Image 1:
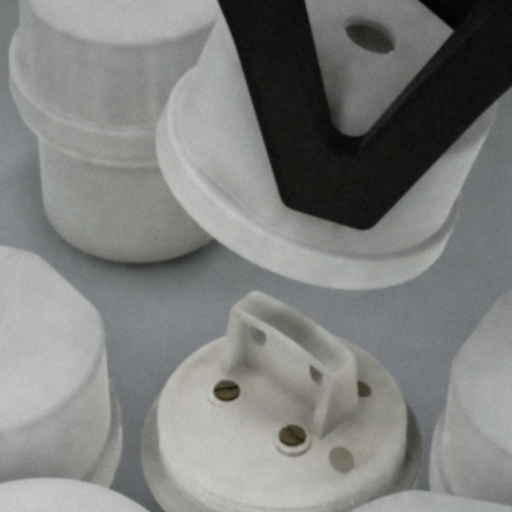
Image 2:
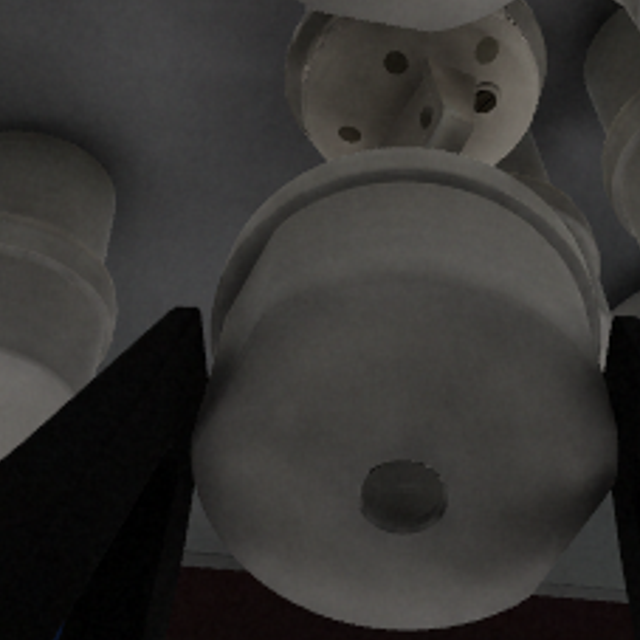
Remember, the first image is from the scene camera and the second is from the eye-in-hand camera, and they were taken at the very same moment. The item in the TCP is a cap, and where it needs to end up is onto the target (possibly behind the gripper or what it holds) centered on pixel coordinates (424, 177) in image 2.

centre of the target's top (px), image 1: (292, 323)
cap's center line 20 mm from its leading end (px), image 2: (403, 421)
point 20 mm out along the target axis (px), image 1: (295, 235)
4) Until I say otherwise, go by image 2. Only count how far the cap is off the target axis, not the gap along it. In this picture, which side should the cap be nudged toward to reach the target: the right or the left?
It should be nudged toward the right.
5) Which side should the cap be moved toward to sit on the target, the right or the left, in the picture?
right
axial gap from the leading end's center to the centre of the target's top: 26.8 mm
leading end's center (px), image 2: (405, 319)
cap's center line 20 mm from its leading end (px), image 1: (346, 88)
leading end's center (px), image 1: (302, 180)
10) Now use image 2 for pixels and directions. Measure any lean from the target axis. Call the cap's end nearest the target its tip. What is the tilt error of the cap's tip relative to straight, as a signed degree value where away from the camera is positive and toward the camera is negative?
+18.7°
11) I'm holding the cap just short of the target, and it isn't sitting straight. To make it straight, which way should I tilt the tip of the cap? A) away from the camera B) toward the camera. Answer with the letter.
B
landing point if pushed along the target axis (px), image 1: (299, 298)
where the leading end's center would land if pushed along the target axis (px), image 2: (387, 181)
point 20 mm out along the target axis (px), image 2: (442, 274)
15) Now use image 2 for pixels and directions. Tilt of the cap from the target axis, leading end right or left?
right
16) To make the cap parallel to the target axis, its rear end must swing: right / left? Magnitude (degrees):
4.3° right
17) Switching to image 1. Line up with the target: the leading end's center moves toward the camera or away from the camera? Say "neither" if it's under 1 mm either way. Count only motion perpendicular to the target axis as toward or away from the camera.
toward
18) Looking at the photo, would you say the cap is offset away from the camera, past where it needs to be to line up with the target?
Yes
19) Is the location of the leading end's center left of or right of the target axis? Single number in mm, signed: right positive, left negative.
+1.0
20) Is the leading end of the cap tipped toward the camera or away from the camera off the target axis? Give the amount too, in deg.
2.5° toward
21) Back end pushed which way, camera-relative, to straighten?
Toward the camera.
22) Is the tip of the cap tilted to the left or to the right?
The tip is tilted to the left.
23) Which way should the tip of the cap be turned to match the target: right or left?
Right
